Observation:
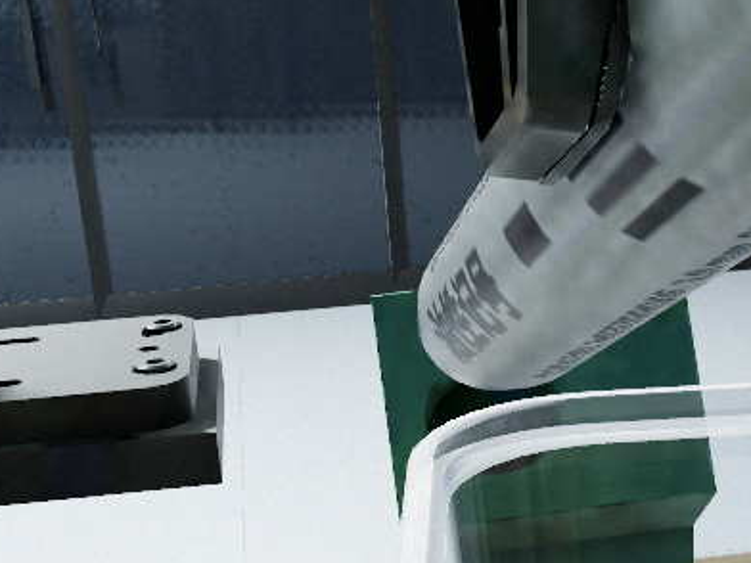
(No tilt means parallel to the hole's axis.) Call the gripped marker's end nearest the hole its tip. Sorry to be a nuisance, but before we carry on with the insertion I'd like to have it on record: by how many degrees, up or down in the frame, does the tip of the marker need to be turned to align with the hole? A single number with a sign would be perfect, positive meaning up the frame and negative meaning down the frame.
-6°

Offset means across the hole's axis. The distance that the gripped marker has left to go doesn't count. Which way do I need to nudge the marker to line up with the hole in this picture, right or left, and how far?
Left, 0.7 mm

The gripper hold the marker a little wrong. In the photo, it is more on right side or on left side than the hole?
Right side

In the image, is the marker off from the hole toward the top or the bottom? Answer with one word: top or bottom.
bottom

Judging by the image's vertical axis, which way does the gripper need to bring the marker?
Up

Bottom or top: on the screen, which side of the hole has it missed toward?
bottom

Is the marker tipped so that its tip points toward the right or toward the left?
Its tip points toward the left.

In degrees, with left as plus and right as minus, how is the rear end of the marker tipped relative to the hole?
-11°

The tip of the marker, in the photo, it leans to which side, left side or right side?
left
